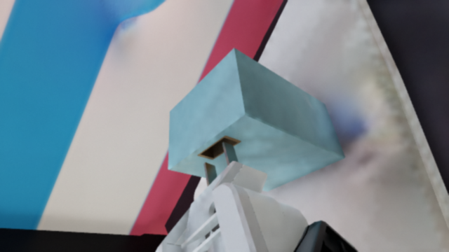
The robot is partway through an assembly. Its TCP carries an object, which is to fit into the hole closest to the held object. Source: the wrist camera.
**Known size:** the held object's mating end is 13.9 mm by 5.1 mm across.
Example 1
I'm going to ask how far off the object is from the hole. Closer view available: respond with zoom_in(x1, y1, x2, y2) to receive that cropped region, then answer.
zoom_in(120, 82, 290, 252)
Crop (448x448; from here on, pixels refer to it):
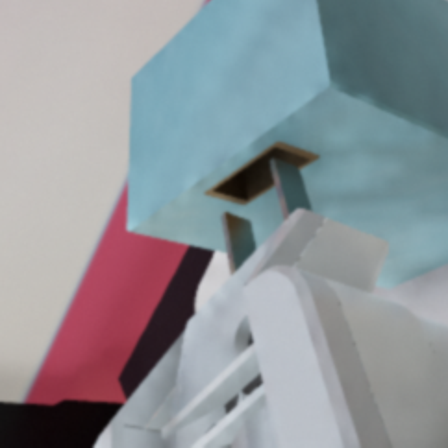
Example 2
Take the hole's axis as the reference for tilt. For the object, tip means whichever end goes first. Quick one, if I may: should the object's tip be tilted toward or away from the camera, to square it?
Toward
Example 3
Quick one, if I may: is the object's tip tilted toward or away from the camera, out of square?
Away
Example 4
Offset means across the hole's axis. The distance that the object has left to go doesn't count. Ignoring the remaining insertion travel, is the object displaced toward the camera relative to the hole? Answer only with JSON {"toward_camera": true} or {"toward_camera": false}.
{"toward_camera": true}
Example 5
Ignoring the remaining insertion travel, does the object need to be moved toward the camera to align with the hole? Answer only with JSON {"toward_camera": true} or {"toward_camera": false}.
{"toward_camera": false}
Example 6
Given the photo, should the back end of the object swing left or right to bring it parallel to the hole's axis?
left
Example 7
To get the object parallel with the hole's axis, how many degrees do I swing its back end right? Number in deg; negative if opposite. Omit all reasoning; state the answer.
-6
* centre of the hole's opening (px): (260,175)
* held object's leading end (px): (259,192)
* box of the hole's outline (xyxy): [211, 146, 311, 200]
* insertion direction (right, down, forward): [-0.09, -0.83, 0.55]
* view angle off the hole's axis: 62 degrees
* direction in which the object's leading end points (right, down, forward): [-0.18, -0.63, 0.76]
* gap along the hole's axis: 4.1 mm
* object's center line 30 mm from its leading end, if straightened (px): (277,401)
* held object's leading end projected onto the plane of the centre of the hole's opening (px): (257,168)
